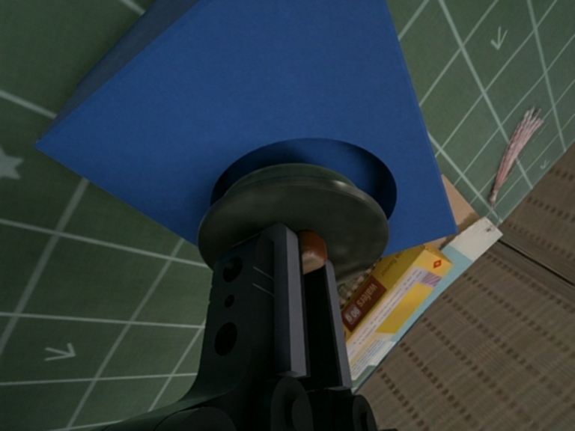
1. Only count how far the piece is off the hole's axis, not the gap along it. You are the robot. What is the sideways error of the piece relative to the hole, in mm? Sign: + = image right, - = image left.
-4.2 mm
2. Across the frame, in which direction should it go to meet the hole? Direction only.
right
